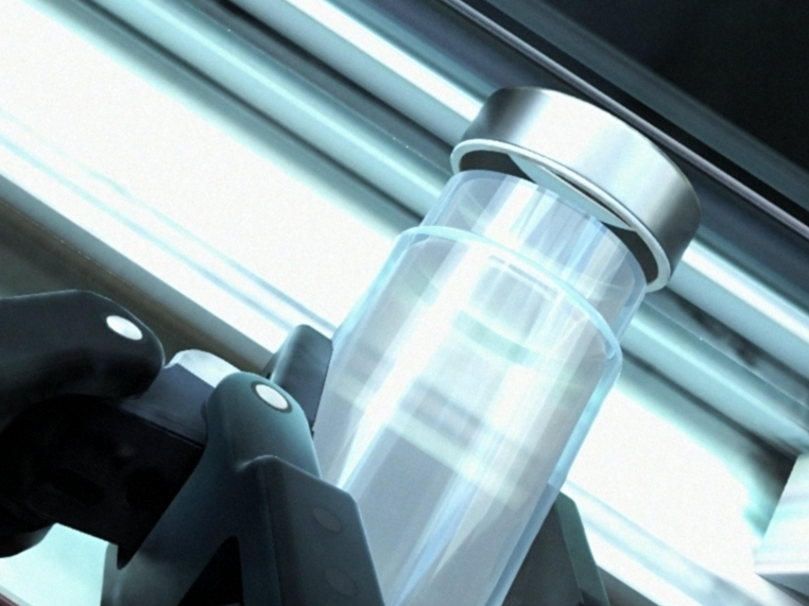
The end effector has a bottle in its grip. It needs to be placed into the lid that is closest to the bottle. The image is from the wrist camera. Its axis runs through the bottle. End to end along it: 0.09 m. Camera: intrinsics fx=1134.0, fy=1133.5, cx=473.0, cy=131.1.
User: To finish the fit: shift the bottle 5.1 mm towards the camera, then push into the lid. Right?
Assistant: No. That move goes the wrong way. Tilt the bottle's rear end 5° away from the camera, pivoting on its leading end. Move the bottle 5.1 mm away from the camera. Then push it straight in.
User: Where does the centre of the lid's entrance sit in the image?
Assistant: (556, 220)
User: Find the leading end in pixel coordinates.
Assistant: (543, 241)
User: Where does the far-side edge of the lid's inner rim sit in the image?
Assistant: (537, 250)
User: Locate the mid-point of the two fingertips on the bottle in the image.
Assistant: (404, 459)
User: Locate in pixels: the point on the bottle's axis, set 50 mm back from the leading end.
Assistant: (392, 504)
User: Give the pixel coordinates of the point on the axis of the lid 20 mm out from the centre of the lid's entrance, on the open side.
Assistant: (498, 314)
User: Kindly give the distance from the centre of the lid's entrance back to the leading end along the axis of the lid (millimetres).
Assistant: 6.2 mm
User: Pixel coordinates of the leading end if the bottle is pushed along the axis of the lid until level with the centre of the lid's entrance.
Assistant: (561, 211)
